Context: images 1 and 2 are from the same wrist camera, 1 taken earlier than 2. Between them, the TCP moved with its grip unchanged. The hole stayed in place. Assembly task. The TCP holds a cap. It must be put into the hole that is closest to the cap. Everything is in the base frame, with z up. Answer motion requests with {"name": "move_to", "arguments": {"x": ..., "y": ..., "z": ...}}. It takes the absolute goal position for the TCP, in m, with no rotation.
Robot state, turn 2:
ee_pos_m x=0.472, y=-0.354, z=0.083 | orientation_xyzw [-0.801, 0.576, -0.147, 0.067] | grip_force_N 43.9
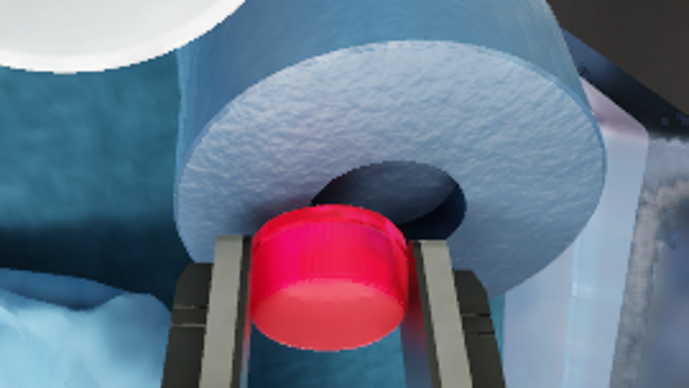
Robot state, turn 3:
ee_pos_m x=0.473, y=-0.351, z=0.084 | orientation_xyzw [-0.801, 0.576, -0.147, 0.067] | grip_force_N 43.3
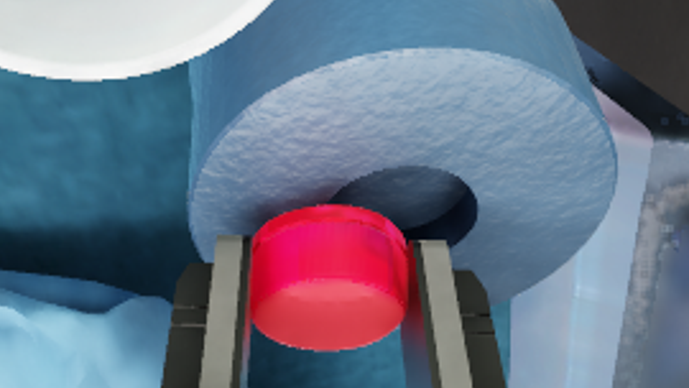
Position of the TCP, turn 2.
x=0.472, y=-0.354, z=0.083
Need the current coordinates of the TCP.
x=0.473, y=-0.351, z=0.084
